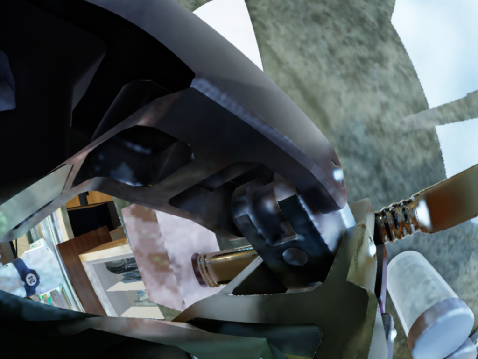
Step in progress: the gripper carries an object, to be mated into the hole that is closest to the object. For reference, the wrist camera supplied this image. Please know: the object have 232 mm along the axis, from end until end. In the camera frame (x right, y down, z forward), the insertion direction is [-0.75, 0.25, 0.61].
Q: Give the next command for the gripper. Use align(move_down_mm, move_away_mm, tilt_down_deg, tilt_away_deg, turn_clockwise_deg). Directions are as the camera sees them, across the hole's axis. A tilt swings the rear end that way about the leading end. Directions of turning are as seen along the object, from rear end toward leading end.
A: align(-0.4, 0.3, 8, -3, 0)
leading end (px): (203, 271)
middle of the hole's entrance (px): (200, 270)
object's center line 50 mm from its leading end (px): (279, 256)
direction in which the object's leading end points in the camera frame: [-0.78, 0.36, 0.52]
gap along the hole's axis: 3.4 mm
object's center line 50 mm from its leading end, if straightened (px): (277, 272)
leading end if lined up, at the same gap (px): (204, 270)
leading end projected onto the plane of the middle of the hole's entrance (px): (200, 271)
